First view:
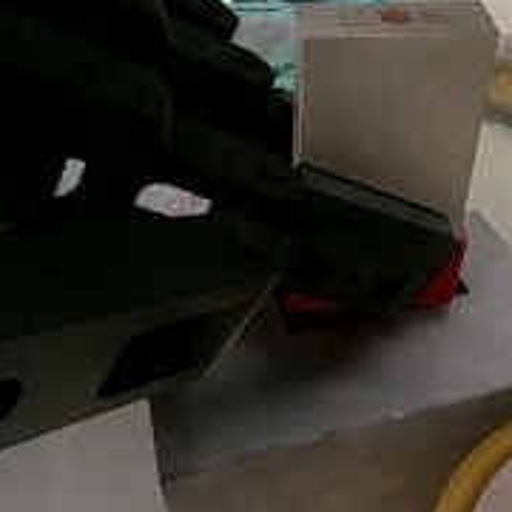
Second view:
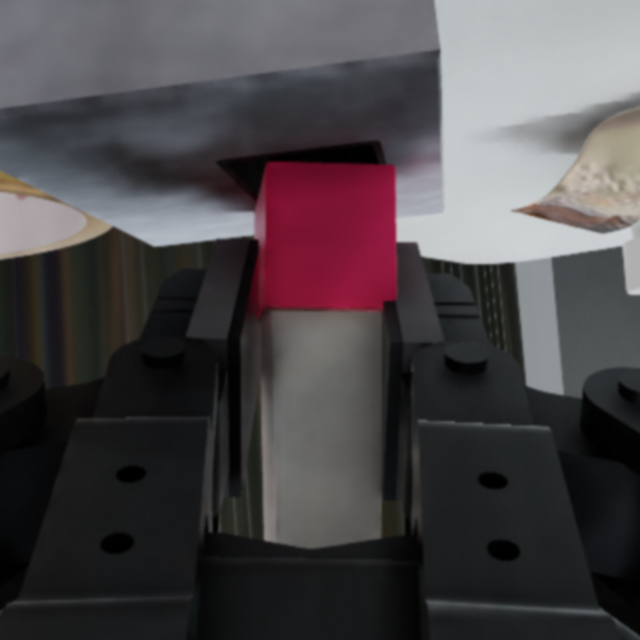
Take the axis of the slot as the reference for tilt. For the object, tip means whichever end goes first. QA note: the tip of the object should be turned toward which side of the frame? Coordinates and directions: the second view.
Left
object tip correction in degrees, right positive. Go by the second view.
-6
